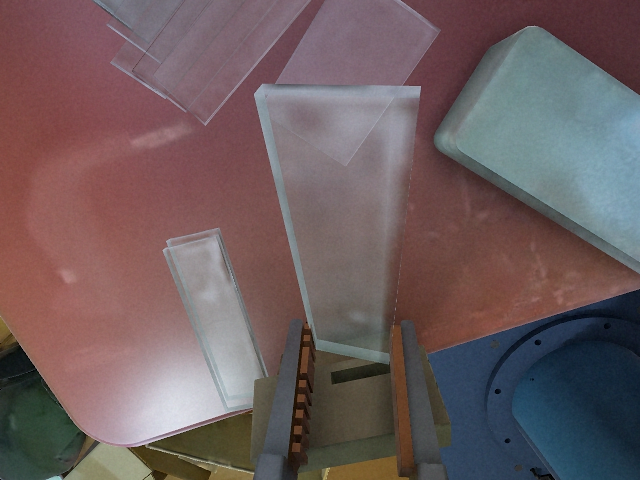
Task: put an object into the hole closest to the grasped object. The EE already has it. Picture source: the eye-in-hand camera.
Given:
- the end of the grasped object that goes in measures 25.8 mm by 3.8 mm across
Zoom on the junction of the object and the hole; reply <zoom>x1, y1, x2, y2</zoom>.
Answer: <zoom>110, 90, 500, 480</zoom>
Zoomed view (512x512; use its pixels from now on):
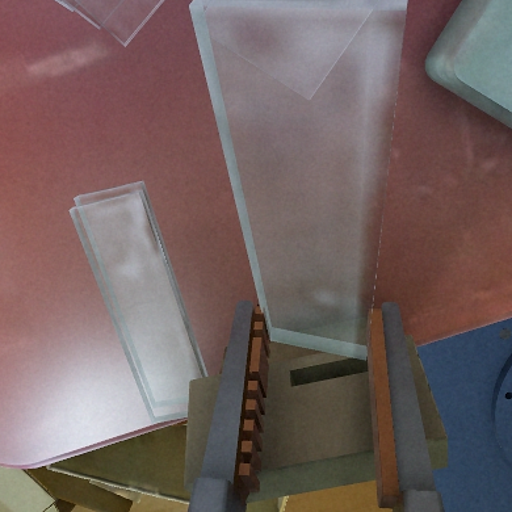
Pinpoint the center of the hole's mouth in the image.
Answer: (336, 369)
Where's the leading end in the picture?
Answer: (317, 343)
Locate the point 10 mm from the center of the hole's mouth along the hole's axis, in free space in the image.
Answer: (330, 351)
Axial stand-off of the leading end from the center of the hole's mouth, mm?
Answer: 15.2 mm
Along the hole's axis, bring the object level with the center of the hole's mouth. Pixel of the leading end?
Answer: (327, 371)
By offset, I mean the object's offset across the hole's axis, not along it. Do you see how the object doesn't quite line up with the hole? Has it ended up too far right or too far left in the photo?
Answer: It's ended up too far left.
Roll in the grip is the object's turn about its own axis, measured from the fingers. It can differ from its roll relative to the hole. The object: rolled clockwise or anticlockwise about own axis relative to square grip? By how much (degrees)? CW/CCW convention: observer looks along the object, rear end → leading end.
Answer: 11.1° clockwise
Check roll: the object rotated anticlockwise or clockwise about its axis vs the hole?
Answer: clockwise
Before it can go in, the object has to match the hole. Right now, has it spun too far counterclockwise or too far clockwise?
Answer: clockwise
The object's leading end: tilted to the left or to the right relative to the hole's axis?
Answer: left
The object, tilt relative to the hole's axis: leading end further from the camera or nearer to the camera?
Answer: further
